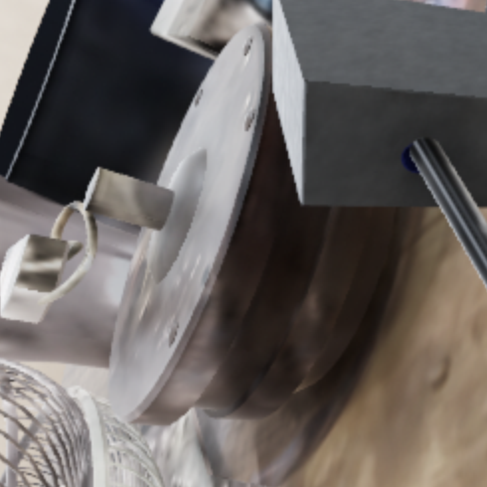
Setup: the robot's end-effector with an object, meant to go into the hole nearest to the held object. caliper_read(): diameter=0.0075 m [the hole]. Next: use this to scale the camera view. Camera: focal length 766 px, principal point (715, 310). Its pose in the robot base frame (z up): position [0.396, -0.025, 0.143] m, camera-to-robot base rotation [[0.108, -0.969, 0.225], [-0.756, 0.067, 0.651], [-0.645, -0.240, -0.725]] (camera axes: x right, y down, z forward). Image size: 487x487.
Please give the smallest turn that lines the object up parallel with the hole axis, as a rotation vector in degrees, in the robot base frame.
[-8, 7, 4]
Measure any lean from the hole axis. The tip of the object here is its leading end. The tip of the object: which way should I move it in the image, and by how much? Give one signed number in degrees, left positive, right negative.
-4°
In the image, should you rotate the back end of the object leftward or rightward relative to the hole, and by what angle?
Leftward, 4°
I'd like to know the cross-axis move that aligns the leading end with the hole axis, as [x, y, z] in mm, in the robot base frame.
[-4.3, 4.1, -4.3]
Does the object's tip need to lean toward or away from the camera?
It needs to lean away from the camera.
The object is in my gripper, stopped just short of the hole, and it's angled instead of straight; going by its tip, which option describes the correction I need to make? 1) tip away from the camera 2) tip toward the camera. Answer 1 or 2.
1
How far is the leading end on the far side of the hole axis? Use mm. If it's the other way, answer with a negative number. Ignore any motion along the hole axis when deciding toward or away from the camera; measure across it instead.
-7
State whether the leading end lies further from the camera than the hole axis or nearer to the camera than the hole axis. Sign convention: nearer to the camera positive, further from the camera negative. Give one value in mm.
7
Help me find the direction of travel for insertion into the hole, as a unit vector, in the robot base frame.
[0.69, 0.72, 0.00]
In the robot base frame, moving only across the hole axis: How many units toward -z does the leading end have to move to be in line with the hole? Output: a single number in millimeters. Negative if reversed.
4
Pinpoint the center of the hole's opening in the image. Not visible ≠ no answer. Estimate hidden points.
(419, 157)
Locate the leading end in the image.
(423, 146)
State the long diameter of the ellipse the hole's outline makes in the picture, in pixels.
34
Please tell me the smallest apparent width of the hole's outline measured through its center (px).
28
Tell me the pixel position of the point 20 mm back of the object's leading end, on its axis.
(457, 205)
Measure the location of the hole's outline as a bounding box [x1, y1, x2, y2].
[402, 143, 436, 172]
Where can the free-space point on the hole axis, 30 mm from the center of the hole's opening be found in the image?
(452, 229)
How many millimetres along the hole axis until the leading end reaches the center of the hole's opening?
8 mm
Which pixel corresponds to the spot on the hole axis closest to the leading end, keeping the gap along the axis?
(427, 175)
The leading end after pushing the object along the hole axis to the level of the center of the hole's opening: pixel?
(415, 129)
